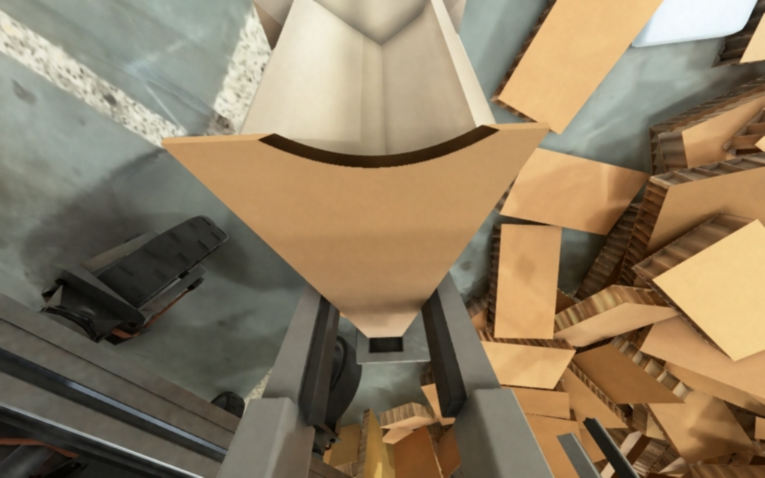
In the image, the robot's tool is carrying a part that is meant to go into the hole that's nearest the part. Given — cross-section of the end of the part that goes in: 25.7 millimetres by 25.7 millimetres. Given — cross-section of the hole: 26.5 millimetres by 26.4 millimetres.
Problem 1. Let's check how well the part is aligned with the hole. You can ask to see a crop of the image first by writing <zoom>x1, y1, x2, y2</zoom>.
<zoom>320, 250, 440, 370</zoom>
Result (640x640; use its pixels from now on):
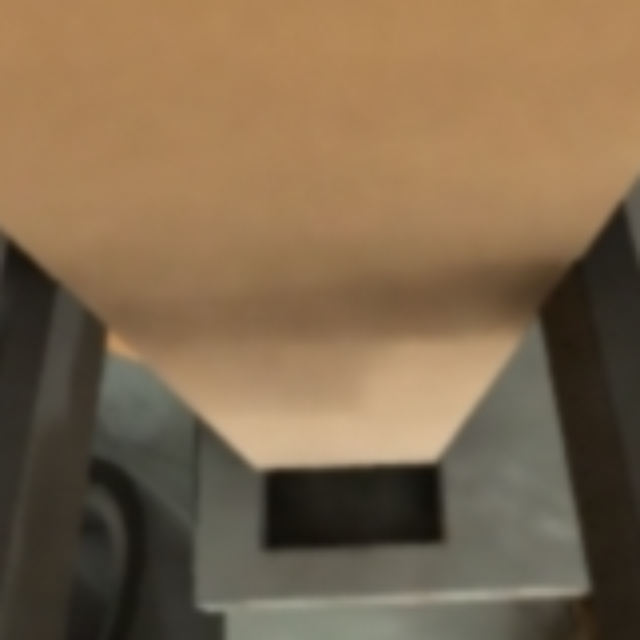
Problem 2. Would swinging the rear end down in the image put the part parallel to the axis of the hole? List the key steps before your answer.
Leading end at (342, 370)
50 mm back along its center line: (336, 305)
If it were straight, that would be at (335, 270)
The difference has a component of 34.1 px down in the image
At about 8.97 px/mm, that's 34.1 / 8.97 = 3.8 mm
Its rear end leans asin(3.8 / 50) = 4° that way, so its leading end points up in the image
Answer: No
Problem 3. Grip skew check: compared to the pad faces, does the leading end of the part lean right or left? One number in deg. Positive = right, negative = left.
0
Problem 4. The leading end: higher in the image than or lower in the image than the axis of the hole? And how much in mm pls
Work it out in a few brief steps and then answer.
Leading end at (342, 370), hole at (349, 444)
Gap along the axis ≈ 1.4 mm
Pushed straight in, it lands at (342, 373)
Its miss has a component of 71.5 px up in the image
Scale that way ≈ 7.19 px/mm
Offset = 71.5 / 7.19 = 9.9 mm
Answer: Higher, 9.9 mm
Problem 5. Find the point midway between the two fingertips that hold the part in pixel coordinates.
(316, 42)
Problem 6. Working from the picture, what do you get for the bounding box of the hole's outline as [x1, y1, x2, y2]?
[258, 346, 448, 550]
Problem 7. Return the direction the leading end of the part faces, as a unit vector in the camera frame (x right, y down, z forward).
[0.02, 0.47, 0.88]
